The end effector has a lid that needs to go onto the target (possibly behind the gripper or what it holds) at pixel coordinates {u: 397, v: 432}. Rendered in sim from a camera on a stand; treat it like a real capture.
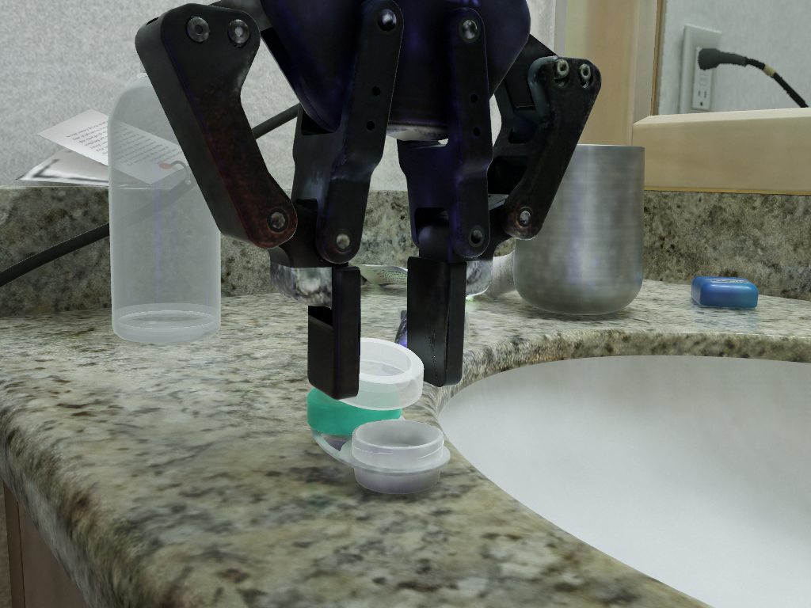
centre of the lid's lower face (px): (371, 383)
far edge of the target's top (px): (397, 418)
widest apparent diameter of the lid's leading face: 103 px
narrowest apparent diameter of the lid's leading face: 49 px
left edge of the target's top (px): (351, 432)
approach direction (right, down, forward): [-0.02, 0.99, 0.16]
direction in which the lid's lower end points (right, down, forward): [-0.16, 0.91, 0.38]
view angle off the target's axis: 71.4°
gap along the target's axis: 11.7 mm
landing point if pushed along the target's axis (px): (371, 420)
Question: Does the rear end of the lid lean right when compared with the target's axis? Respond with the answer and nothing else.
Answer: yes
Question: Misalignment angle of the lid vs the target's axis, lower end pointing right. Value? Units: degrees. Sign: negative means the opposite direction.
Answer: -7.9
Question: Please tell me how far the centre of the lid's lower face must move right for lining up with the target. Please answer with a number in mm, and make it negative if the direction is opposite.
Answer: +8.2
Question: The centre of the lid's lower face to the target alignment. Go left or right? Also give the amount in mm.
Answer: right, 8.2 mm
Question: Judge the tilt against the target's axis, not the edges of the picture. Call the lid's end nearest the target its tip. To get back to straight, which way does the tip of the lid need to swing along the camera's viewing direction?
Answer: Toward the camera
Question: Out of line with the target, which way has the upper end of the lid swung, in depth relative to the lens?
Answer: Toward the lens
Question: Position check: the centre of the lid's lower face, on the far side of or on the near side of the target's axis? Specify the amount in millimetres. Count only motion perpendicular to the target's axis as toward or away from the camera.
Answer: far side, 11.8 mm
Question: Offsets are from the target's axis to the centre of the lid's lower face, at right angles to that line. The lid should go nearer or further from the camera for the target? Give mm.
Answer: Nearer, 11.8 mm.
